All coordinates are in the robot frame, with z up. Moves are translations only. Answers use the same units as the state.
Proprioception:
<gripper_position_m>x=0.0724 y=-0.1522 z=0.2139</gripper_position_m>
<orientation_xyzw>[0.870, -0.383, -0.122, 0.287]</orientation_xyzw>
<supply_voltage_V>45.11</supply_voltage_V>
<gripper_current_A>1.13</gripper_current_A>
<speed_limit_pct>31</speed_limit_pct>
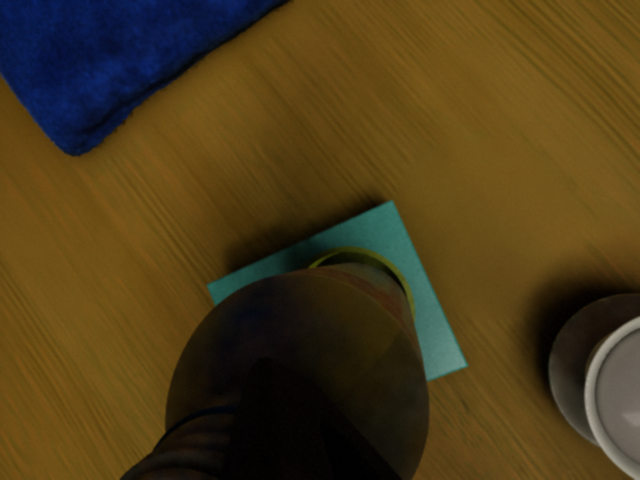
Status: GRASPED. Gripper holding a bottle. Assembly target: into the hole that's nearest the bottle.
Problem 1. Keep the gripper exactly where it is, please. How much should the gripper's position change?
x=0.0000 y=0.0000 z=0.0000
